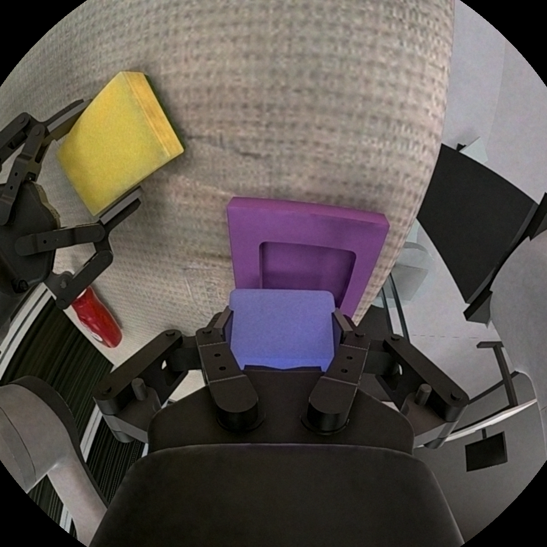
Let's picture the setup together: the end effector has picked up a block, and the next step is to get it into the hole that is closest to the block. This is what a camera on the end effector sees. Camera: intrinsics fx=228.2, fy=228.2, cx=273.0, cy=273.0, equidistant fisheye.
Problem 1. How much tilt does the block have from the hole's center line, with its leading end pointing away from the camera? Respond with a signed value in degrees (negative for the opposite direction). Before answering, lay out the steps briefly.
If it were straight, the block would be seen about 52° from end-on
It's seen about 69° from end-on
Its tail end leans 69 - 52 = 17° away from the camera, so its leading end points towards the camera
So: -17
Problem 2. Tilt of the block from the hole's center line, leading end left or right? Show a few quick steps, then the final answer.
Leading end at [281, 306]
30 mm back along its center line: [280, 344]
If it were straight, that would be at [276, 339]
The difference has a component of 4.3 px right
At about 1.38 px/mm, that's 4.3 / 1.38 = 3.1 mm
Its tail end leans asin(3.1 / 30) = 6° that way, so its leading end points left
So: left
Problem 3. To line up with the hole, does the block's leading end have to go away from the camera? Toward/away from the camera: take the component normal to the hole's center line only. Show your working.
Leading end at [281, 306], hole at [304, 281]
Gap along the axis ≈ 18.4 mm
Pushed straight in, it lands at [284, 289]
Its miss has a component of 10.6 px away from the camera
Scale that way ≈ 0.85 px/mm
Offset = 10.6 / 0.85 = 12.5 mm
So: no
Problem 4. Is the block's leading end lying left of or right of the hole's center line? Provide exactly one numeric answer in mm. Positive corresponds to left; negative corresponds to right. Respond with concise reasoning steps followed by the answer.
Leading end at [281, 306], hole at [304, 281]
Gap along the axis ≈ 18.4 mm
Pushed straight in, it lands at [284, 289]
Its miss has a component of 19.2 px left
Scale that way ≈ 1.22 px/mm
Offset = 19.2 / 1.22 = 15.7 mm
So: 15.7
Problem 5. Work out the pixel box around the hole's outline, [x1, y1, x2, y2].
[258, 239, 360, 313]
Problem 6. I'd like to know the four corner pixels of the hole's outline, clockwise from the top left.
[258, 239], [360, 251], [338, 313], [260, 304]
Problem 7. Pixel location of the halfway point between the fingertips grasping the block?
[282, 321]
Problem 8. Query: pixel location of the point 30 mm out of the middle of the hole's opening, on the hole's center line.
[302, 311]
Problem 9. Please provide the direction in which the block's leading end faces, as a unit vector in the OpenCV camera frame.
[0.04, -0.87, 0.49]
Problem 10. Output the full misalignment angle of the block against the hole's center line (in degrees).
19°
